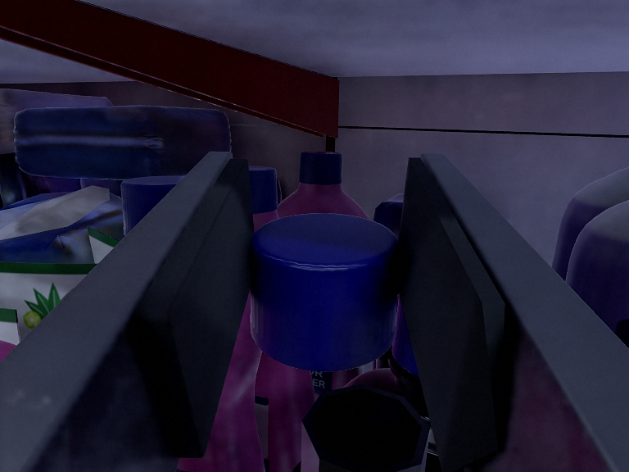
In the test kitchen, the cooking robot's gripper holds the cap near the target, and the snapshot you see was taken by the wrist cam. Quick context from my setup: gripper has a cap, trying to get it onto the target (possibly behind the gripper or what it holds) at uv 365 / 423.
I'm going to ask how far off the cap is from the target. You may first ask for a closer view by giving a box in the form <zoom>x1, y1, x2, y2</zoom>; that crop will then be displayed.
<zoom>110, 102, 480, 472</zoom>
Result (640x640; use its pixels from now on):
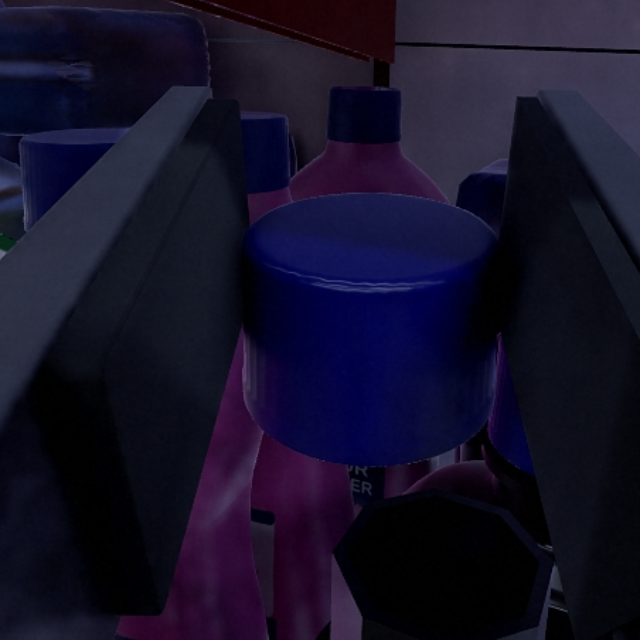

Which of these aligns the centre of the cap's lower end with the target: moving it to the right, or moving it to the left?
right

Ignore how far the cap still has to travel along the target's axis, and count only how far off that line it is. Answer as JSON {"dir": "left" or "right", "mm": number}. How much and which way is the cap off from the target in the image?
{"dir": "left", "mm": 9.1}

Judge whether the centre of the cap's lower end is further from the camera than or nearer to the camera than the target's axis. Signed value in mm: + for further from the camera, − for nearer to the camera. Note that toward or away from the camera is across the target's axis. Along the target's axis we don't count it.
+10.1

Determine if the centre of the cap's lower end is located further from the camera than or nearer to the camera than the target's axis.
further

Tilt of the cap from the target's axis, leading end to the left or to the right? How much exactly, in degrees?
0 degrees

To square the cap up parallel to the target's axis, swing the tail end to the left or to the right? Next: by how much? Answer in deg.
0 degrees

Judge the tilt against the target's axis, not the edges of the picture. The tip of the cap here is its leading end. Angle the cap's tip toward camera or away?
toward

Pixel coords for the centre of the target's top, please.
[442, 556]

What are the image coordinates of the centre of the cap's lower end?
[368, 383]

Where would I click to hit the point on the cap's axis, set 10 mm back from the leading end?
[369, 306]

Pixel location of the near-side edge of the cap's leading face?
[356, 468]

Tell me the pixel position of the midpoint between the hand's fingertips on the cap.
[371, 196]

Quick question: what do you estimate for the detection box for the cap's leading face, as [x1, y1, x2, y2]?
[243, 323, 494, 468]

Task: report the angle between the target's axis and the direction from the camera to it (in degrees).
49 degrees

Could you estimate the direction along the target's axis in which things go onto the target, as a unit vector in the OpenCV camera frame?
[-0.02, 0.96, 0.28]

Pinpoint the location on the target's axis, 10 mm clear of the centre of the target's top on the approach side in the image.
[448, 474]

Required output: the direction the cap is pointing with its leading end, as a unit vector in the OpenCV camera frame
[-0.01, 0.93, 0.37]

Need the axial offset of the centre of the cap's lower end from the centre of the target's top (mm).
14.1 mm

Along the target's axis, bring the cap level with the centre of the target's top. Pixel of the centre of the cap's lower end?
[365, 488]
